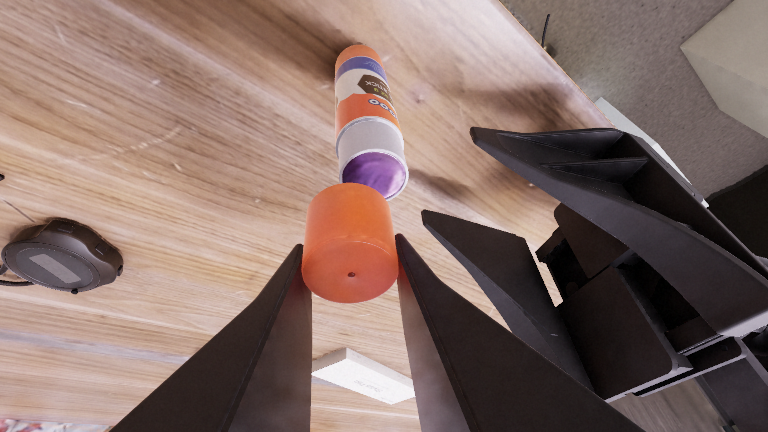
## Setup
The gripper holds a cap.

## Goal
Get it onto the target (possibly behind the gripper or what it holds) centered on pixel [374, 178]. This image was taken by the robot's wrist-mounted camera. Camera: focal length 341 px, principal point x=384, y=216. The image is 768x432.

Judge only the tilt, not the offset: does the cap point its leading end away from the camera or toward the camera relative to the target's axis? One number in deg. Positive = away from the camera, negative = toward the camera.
6

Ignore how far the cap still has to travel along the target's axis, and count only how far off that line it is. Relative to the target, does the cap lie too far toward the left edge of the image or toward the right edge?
It lies too far toward the left edge.

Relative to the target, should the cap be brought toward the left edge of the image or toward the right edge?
It should be brought toward the right edge.

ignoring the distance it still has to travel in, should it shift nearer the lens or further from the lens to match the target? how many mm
nearer the lens, 2.8 mm

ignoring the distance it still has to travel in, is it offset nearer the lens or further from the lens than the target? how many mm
further from the lens, 2.8 mm

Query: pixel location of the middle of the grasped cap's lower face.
x=349, y=217

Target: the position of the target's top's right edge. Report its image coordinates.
x=408, y=175

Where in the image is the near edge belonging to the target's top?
x=372, y=148

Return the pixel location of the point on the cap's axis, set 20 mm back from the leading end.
x=350, y=262

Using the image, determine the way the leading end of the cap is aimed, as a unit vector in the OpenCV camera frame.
[-0.10, -0.62, 0.78]

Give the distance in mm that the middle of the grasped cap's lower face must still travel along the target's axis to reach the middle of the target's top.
15.5 mm

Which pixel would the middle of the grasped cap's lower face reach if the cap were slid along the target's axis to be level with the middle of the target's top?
x=347, y=187

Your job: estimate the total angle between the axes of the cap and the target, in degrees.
6°
